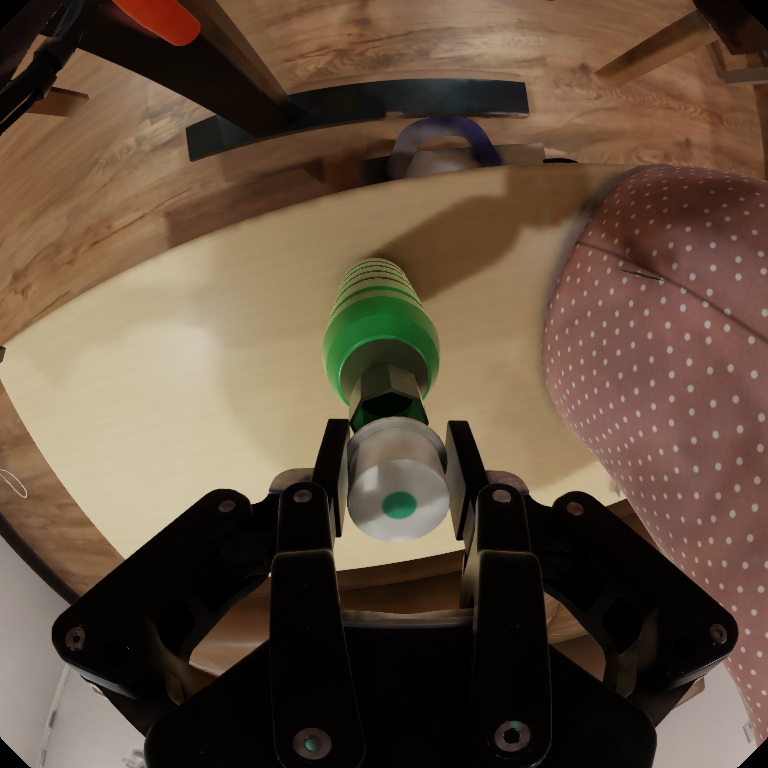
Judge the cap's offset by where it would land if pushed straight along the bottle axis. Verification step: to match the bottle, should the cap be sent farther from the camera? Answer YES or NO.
NO
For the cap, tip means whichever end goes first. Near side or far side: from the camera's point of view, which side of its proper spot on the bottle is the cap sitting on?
Far side
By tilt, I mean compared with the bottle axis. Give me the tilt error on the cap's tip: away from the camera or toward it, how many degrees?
Away from the camera, 10°
